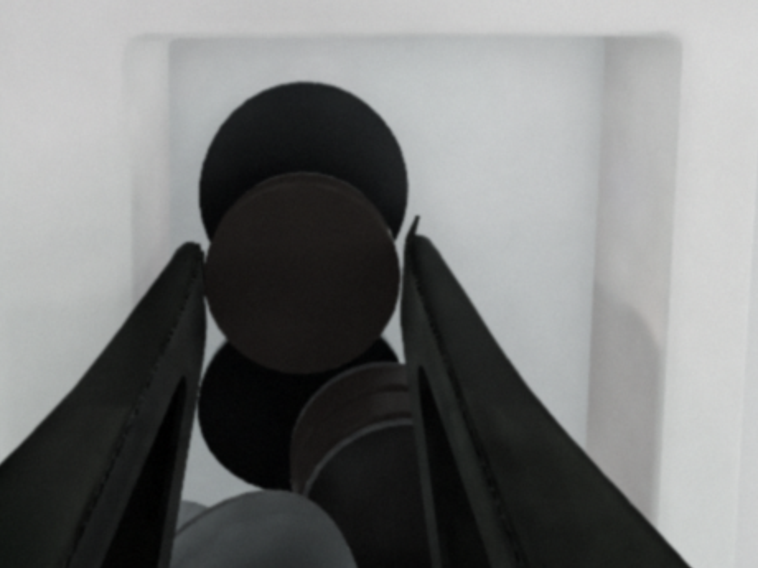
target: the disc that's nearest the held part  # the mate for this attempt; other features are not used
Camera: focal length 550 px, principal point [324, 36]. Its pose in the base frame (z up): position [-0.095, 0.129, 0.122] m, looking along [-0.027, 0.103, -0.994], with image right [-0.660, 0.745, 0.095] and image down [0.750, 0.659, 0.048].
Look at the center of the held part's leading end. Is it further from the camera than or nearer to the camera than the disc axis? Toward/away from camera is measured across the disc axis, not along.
further
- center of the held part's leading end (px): [303, 261]
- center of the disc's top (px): [306, 192]
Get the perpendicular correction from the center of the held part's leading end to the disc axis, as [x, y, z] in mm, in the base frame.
[-9.7, -7.6, 0.0]
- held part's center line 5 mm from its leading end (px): [302, 274]
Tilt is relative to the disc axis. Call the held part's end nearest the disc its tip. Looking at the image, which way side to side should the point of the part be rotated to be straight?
Left
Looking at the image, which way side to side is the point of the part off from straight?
Right
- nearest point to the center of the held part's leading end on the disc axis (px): [307, 196]
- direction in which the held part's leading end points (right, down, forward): [-0.01, -0.05, 1.00]
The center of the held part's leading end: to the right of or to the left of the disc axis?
left
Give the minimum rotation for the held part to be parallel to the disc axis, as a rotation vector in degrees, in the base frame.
[-4, -3, 0]
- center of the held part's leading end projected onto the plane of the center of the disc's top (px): [302, 255]
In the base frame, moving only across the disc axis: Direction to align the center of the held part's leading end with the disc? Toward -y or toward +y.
-y
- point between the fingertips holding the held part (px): [304, 261]
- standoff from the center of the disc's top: 2.3 mm
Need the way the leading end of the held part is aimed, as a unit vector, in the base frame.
[-0.06, 0.06, -1.00]
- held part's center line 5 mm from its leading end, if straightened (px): [305, 274]
